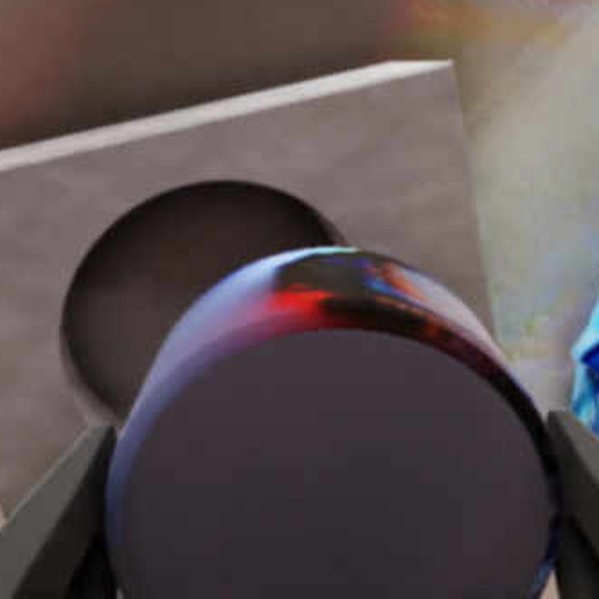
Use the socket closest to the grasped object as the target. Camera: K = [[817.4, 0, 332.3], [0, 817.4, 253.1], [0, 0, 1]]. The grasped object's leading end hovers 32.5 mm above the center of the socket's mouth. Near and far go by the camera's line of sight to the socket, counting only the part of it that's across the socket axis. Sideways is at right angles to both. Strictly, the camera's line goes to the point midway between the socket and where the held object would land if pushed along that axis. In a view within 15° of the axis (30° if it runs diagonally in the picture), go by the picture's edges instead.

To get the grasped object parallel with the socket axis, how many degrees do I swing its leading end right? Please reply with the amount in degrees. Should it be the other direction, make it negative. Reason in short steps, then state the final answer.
Leading end at (328, 423)
30 mm back along its center line: (335, 515)
If it were straight, that would be at (384, 509)
The difference has a component of 45.5 px left
At about 7.09 px/mm, that's 45.5 / 7.09 = 6.4 mm
Its back end leans asin(6.4 / 30) = 12° that way, so its leading end points right
Final answer: -12
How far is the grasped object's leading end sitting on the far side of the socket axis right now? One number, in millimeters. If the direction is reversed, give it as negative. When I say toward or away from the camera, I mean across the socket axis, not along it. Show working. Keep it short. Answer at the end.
Leading end at (328, 423), socket at (224, 336)
Gap along the axis ≈ 32.5 mm
Pushed straight in, it lands at (287, 361)
Its miss has a component of 53.8 px to the far side
Scale that way ≈ 4.39 px/mm
Offset = 53.8 / 4.39 = 12.3 mm
Final answer: 12.3
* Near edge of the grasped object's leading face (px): (243, 266)
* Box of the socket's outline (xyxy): [59, 180, 371, 480]
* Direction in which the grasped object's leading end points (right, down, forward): [-0.04, -0.23, 0.97]
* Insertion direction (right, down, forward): [-0.27, -0.21, 0.94]
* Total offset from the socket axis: 15.1 mm
